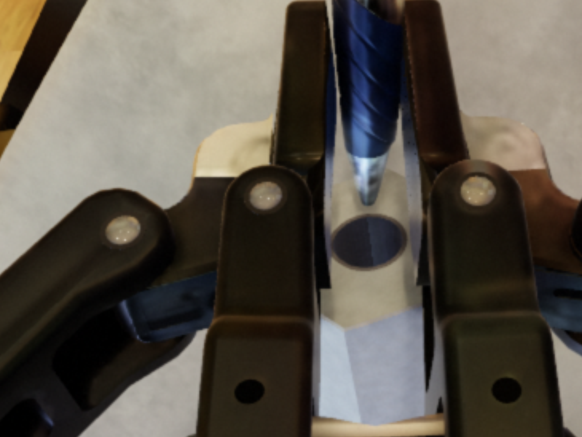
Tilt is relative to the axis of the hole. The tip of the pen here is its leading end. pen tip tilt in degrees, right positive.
-6.1

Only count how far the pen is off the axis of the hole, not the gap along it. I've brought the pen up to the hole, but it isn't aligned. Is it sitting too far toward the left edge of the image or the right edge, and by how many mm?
The right edge, 1.1 mm

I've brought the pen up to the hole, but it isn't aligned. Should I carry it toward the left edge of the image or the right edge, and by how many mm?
The left edge, 1.1 mm

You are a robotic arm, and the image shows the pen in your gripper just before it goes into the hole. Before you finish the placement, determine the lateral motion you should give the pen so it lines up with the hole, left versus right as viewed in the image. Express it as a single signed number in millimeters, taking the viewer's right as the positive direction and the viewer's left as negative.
-1.1 mm

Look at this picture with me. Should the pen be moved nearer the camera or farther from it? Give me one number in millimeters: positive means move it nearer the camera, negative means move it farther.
+7.0 mm
